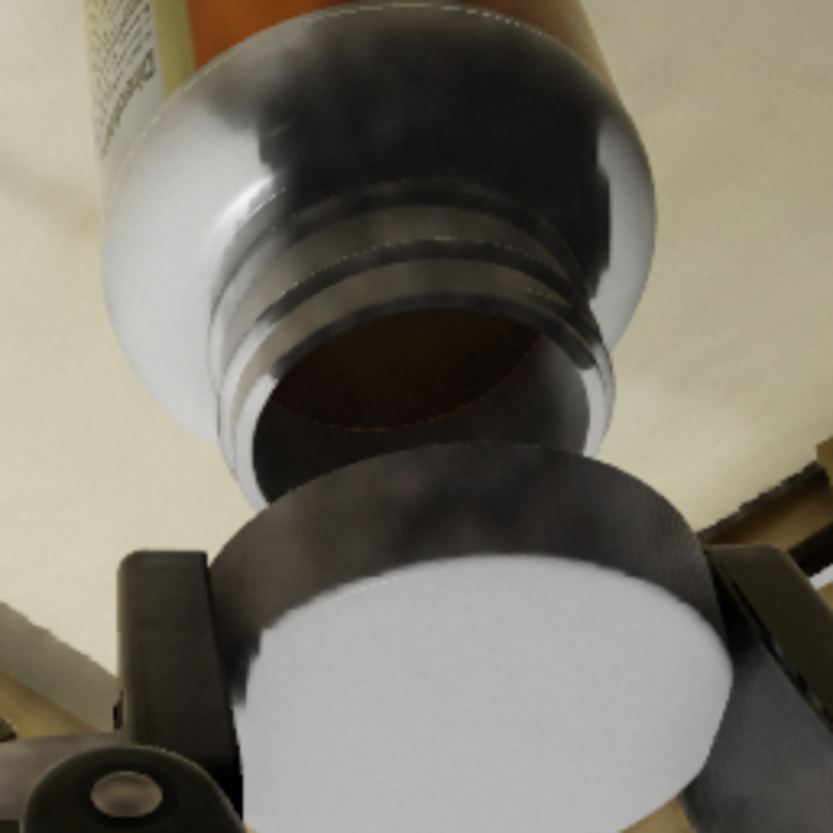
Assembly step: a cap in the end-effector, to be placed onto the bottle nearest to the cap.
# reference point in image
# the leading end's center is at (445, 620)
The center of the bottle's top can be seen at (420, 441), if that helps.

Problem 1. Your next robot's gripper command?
Tilt the cap's tail end 2.7° right and 3.1° toward the camera, pivoting on its leading end. Shift the cap 1.3 mm right and 11.7 mm away from the camera. Then guide it straight on.

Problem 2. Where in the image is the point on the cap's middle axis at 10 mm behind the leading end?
(462, 722)

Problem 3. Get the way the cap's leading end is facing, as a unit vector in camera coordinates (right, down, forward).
[-0.02, -0.74, 0.67]

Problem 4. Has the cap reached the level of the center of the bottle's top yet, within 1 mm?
No

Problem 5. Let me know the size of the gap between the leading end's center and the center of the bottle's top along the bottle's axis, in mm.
32.8

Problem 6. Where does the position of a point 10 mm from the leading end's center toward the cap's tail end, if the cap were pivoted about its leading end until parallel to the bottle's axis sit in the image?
(468, 716)

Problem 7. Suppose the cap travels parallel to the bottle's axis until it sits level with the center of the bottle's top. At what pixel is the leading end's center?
(385, 352)
